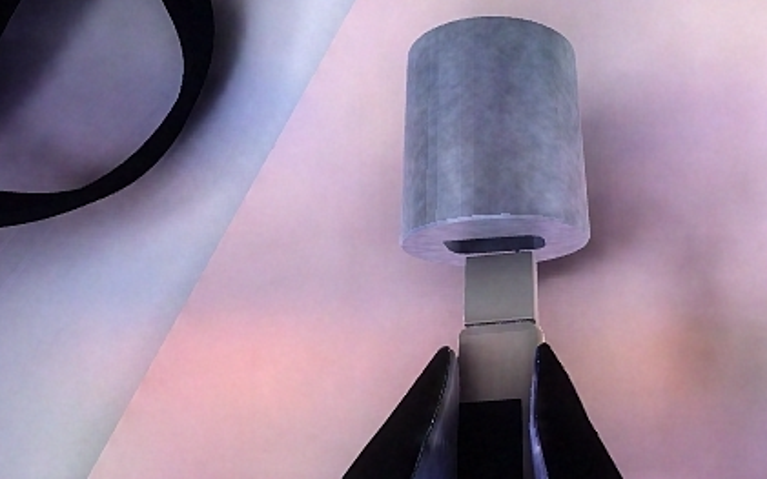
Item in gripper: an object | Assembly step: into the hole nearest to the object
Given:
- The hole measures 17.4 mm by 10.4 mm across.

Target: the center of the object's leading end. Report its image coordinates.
(501, 257)

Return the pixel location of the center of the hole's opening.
(496, 245)

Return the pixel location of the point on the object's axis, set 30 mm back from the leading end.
(501, 446)

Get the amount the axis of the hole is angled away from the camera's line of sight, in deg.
76°

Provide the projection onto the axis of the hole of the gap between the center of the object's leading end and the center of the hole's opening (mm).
2.3 mm

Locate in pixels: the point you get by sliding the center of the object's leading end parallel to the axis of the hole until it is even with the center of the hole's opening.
(500, 244)

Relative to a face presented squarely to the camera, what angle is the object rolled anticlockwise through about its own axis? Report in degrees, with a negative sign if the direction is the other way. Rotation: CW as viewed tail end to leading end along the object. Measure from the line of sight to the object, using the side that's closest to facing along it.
+12

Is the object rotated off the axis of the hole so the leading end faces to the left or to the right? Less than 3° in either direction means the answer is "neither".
neither

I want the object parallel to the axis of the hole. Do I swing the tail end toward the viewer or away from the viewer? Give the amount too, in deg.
Away, 8°

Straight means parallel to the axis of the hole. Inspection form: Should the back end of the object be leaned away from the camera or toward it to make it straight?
The back end should be leaned 8° away from the camera.

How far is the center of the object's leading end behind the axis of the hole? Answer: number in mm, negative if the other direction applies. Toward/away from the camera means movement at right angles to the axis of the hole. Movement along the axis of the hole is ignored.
-0.4

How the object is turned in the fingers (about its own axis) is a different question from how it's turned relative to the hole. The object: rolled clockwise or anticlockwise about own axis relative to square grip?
Anticlockwise

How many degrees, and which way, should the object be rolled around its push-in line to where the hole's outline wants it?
4° clockwise.

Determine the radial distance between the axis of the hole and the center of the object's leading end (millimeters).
0.9 mm
